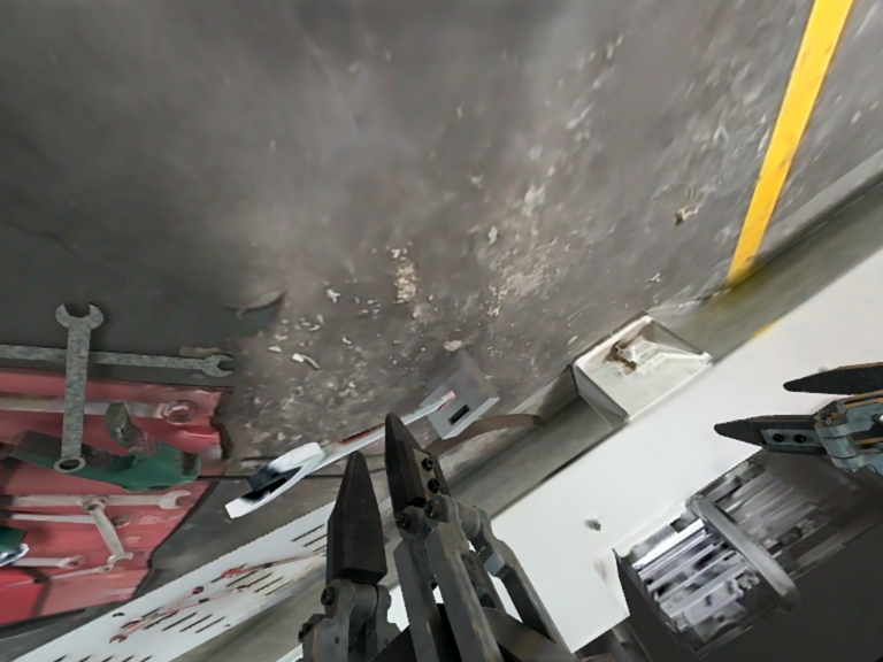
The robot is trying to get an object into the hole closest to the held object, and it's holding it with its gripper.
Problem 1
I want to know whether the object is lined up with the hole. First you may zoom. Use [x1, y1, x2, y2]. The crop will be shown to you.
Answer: [390, 340, 510, 460]
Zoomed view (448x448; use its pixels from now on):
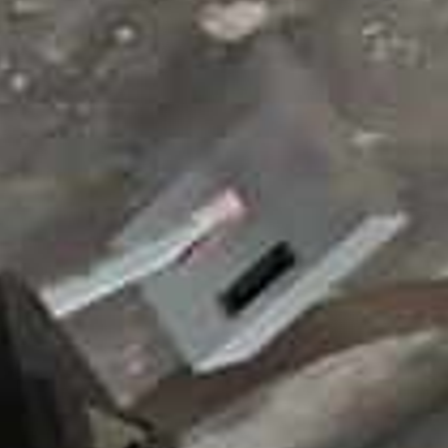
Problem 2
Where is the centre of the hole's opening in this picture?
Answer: (256, 280)
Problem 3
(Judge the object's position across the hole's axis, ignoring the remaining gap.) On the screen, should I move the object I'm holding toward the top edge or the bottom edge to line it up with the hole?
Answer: bottom
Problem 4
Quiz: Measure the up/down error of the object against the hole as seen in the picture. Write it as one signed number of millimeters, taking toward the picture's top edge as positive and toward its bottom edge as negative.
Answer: +15 mm
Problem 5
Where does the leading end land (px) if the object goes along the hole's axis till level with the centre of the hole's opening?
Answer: (266, 223)
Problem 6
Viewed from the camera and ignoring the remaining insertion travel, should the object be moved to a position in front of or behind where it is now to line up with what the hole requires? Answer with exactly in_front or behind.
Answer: behind
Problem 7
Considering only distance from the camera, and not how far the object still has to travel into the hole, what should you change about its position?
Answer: Move it farther from the camera
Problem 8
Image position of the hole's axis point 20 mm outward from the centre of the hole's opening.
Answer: (227, 283)
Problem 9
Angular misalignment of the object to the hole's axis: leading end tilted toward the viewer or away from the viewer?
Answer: Away
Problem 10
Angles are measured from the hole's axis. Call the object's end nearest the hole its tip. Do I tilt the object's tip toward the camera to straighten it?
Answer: Yes.
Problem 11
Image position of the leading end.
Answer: (215, 223)
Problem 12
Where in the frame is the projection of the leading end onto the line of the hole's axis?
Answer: (203, 286)
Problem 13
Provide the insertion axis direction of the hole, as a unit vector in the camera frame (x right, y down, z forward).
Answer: [0.44, 0.19, 0.88]
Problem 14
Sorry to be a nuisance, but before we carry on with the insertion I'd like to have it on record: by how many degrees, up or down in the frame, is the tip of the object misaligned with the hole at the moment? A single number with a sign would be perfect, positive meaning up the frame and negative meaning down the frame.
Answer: +8°
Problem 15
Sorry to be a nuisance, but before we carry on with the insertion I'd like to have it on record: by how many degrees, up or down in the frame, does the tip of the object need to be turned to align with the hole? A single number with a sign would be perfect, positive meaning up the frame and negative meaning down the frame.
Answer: -8°
